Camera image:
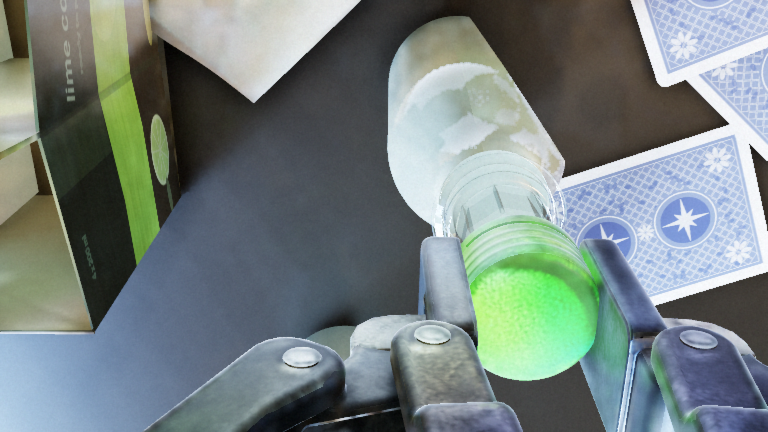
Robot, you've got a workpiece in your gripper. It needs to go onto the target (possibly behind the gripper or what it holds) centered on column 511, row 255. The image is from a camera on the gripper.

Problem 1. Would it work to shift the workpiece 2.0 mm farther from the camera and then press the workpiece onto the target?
Not yet. That move goes the wrong way. Move the workpiece 2.0 mm closer to the camera. Then slide it straight on.
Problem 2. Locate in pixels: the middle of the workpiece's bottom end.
[515, 276]
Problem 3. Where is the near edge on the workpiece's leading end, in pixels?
[496, 217]
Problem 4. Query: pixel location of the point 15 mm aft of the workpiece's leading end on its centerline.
[528, 313]
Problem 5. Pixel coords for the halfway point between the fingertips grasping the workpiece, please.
[514, 283]
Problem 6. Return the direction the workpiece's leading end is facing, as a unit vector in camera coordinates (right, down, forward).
[-0.01, -0.36, 0.93]
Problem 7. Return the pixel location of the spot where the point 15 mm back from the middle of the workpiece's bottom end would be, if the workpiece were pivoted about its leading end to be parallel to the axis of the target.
[527, 312]
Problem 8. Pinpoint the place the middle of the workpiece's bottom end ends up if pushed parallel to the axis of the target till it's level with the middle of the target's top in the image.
[512, 265]
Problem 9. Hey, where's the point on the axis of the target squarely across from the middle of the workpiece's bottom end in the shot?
[514, 267]
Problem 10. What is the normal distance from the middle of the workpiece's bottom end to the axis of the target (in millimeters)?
2.1 mm
